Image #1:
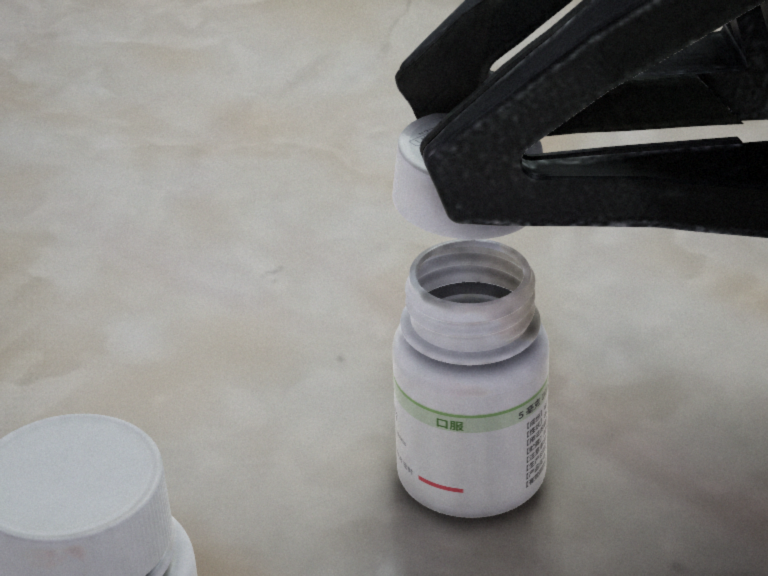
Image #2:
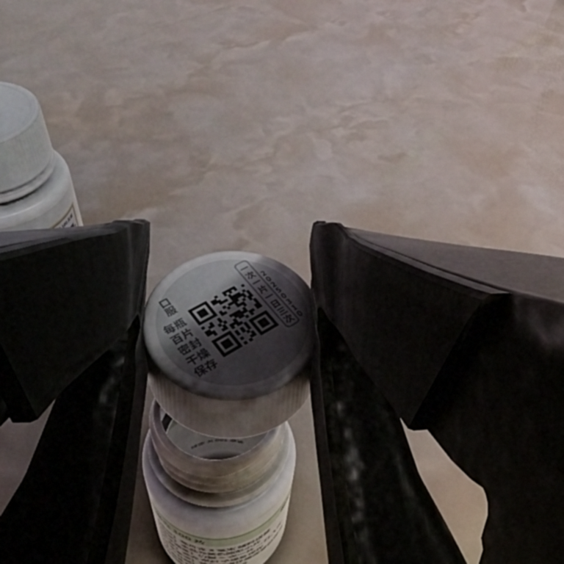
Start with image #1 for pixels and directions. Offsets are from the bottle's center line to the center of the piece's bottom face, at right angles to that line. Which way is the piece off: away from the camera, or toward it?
away

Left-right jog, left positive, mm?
-1 mm

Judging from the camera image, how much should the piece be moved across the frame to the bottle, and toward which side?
1 mm toward the right

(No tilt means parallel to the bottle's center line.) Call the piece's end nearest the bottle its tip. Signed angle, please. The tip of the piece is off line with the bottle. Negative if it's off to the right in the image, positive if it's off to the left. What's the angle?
4.0°
